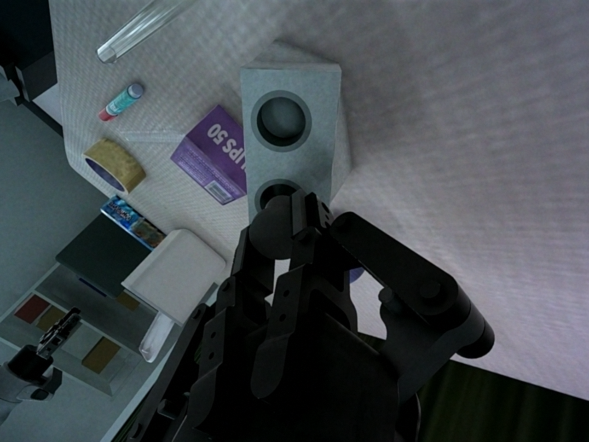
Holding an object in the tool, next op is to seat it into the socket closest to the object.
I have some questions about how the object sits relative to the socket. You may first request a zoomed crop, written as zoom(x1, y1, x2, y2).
zoom(240, 160, 340, 260)
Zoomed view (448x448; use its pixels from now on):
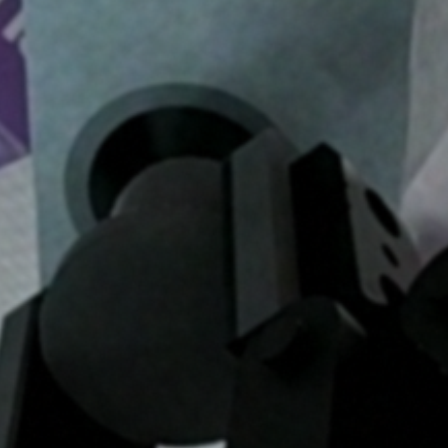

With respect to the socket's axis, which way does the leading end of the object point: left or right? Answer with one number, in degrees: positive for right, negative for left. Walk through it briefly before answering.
Leading end at (195, 227)
20 mm back along its center line: (177, 309)
If it were straight, that would be at (178, 310)
The difference has a component of 1.2 px left
At about 8.49 px/mm, that's 1.2 / 8.49 = 0.1 mm
Its rear end leans asin(0.1 / 20) = 0° that way
Answer: 0

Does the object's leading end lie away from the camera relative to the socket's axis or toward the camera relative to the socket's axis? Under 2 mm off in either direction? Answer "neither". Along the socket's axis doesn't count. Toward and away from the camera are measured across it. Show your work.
Leading end at (195, 227), socket at (183, 193)
Gap along the axis ≈ 8.1 mm
Pushed straight in, it lands at (200, 198)
Its miss has a component of 0.5 px away from the camera
Scale that way ≈ 6.54 px/mm
Offset = 0.5 / 6.54 = 0.1 mm
Answer: neither

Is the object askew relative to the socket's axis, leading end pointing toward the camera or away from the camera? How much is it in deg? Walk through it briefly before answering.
If it were straight, the object would be seen about 30° from end-on
It's seen about 29° from end-on
Its rear end leans 30 - 29 = 1° toward the camera, so its leading end points away from the camera
Answer: Away, 1°

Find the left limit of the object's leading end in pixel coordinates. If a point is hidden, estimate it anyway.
(114, 210)

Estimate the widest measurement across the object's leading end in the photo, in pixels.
164 px

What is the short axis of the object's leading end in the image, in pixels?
142 px

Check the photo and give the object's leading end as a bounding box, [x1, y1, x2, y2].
[113, 153, 277, 297]

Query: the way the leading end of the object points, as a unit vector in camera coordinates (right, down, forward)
[0.07, -0.51, 0.86]
